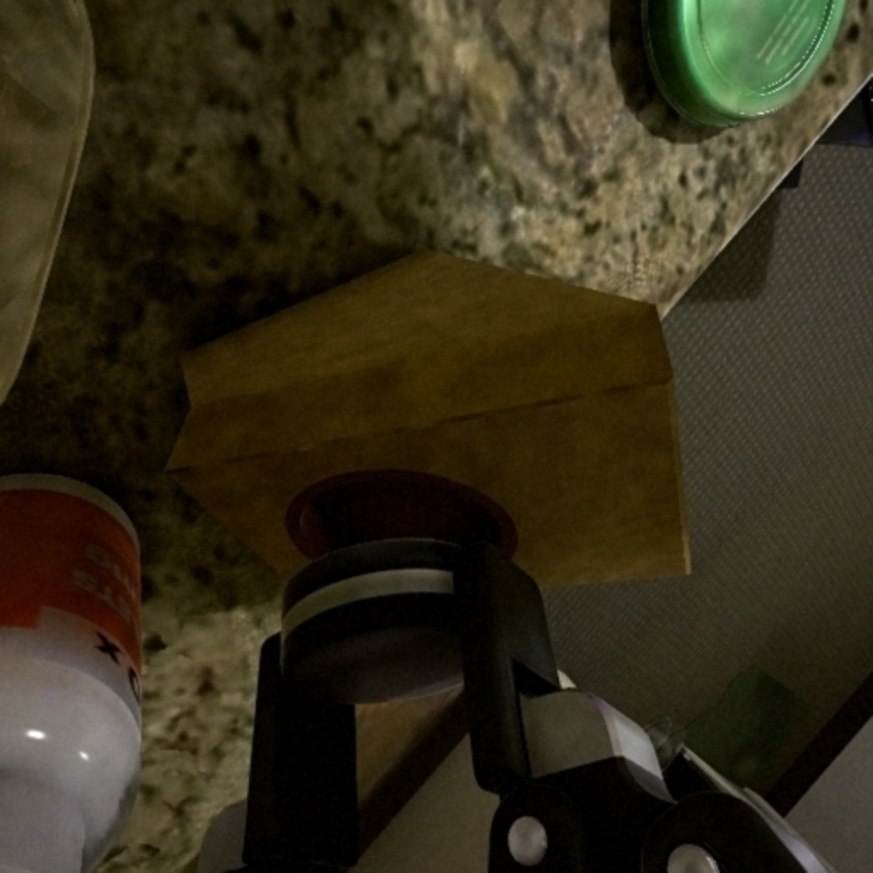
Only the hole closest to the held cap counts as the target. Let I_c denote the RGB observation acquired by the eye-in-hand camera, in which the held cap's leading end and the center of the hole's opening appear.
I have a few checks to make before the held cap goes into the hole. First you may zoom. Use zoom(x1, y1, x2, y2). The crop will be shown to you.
zoom(230, 370, 590, 730)
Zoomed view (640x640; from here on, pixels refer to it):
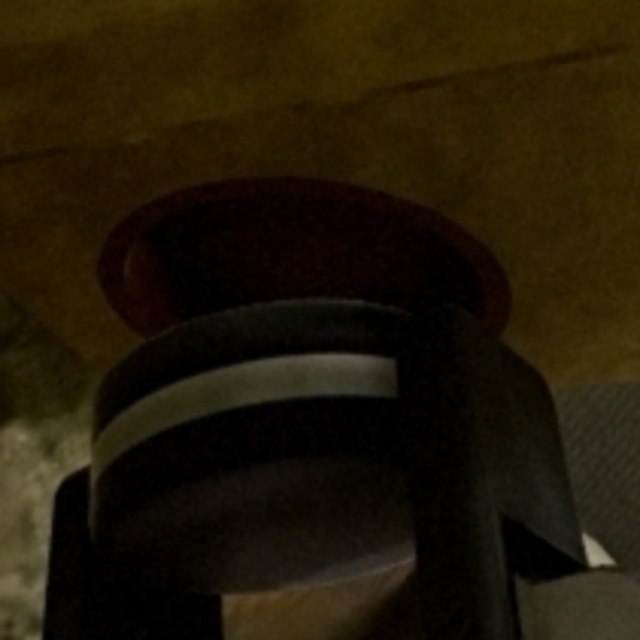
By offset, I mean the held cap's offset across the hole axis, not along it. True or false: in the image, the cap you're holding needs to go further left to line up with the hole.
False
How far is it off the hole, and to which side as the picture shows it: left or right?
1.2 mm to the left
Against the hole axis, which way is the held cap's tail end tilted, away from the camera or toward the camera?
Toward
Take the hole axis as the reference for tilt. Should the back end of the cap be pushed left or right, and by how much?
Left, 12°
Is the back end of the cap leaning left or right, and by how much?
Right, 12°
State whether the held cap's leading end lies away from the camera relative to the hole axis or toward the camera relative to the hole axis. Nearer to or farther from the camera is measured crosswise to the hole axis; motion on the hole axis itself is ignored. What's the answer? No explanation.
Toward
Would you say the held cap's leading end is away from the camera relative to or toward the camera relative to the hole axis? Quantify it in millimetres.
Toward, 1.9 mm
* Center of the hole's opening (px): (304, 299)
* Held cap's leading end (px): (282, 393)
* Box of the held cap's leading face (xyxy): [92, 295, 463, 471]
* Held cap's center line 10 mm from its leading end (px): (291, 483)
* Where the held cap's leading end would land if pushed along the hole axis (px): (295, 289)
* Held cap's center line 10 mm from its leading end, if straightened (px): (271, 484)
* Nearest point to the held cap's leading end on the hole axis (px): (292, 402)
